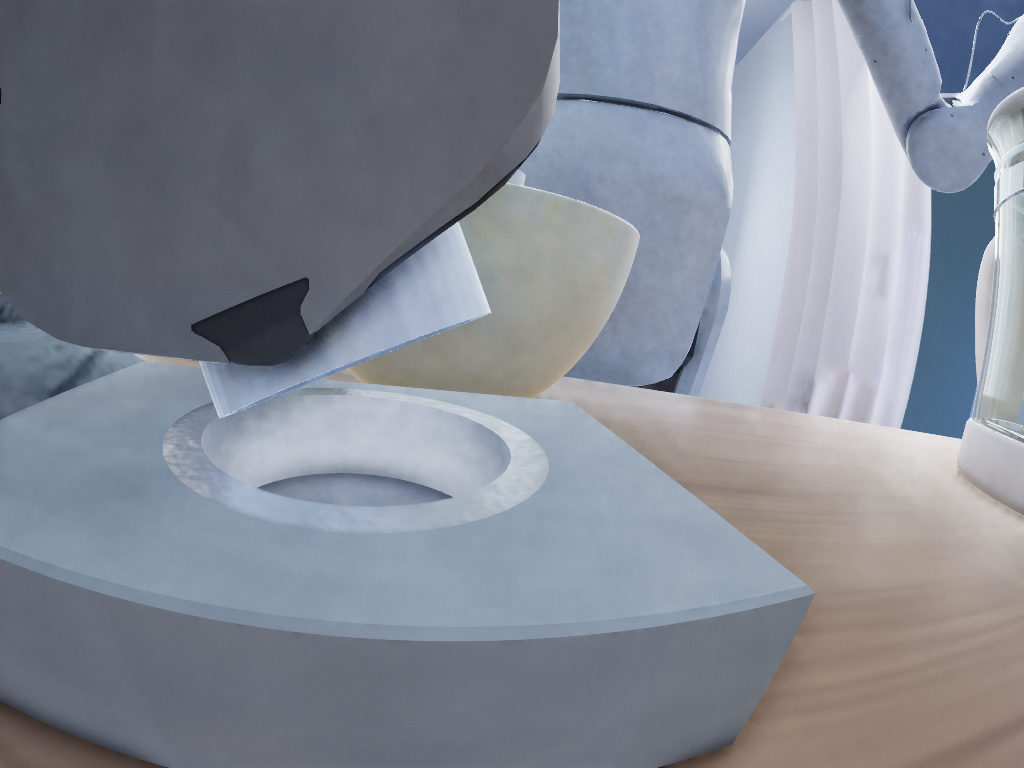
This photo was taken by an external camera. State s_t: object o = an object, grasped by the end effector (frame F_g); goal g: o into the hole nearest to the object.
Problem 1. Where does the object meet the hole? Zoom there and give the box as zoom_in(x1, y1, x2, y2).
zoom_in(130, 170, 640, 680)
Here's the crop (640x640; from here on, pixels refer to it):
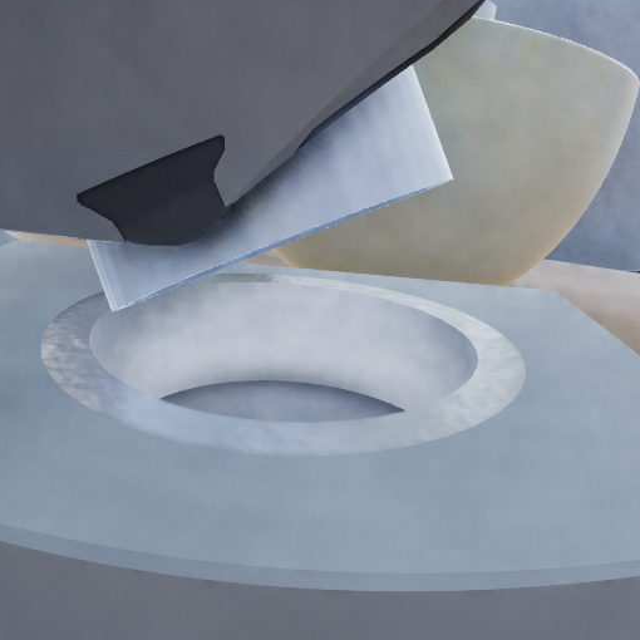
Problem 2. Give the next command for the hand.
Tilt the object's rear end 25° right and 11° toward the camera, pivoting on its leading end. Then push it straight in.
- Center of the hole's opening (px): [284, 331]
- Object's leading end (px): [282, 243]
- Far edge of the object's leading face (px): [293, 241]
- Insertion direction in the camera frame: [-0.14, 0.97, 0.19]
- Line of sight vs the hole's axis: 71°
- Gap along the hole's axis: 9.3 mm
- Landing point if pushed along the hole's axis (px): [276, 331]
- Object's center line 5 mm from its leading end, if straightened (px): [286, 193]
